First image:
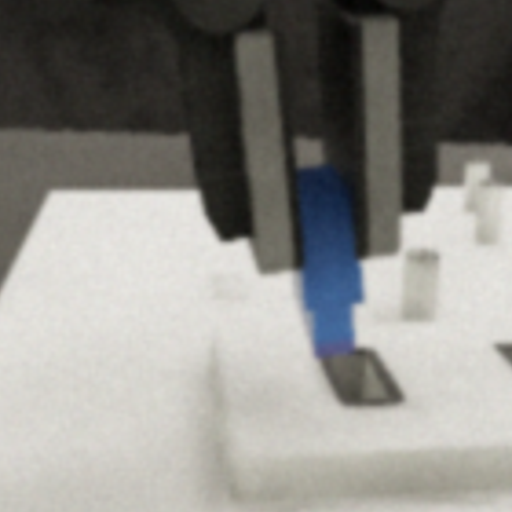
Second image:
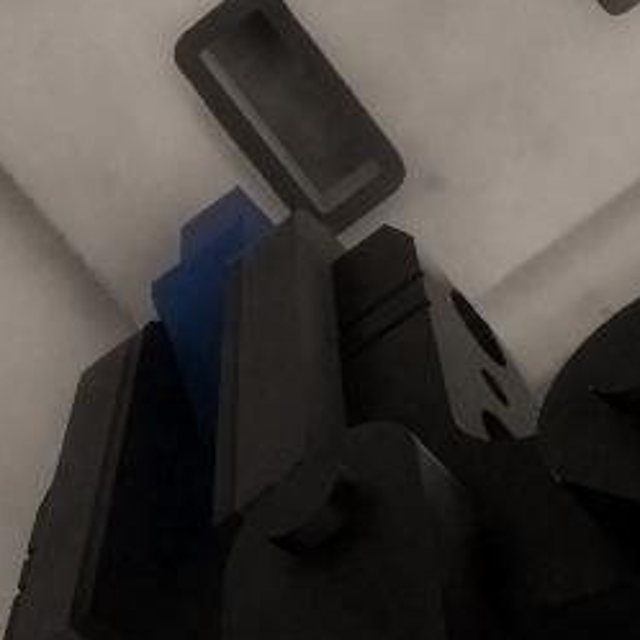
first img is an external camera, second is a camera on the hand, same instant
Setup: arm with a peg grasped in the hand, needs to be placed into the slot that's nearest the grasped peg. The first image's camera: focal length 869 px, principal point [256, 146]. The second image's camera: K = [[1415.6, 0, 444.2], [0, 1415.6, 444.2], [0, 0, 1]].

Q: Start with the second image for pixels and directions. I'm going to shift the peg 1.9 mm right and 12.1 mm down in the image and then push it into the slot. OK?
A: No. That move goes the wrong way. Swing the peg's tail end 2 deg left and 15 deg up in the image, pivoting on its leading end. Shift the peg 1.9 mm right and 12.1 mm up in the image. Then slide it straight in.
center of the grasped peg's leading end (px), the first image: [322, 322]
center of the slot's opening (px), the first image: [358, 374]
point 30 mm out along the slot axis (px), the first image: [365, 213]
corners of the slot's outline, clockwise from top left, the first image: [327, 353], [365, 352], [393, 398], [350, 400]
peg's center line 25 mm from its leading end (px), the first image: [315, 189]
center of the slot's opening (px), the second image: [292, 115]
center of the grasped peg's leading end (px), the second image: [276, 276]
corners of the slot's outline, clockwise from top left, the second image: [195, 55], [258, 5], [384, 172], [323, 218]
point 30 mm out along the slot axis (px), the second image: [293, 174]
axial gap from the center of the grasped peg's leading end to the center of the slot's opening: 13.7 mm
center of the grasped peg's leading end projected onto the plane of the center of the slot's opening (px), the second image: [277, 240]
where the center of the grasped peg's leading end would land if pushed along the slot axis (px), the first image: [320, 398]
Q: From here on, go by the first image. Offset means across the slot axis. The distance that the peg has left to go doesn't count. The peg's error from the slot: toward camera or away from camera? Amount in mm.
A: Toward camera, 10.4 mm.
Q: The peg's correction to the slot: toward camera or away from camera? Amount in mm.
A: Away from camera, 10.4 mm.
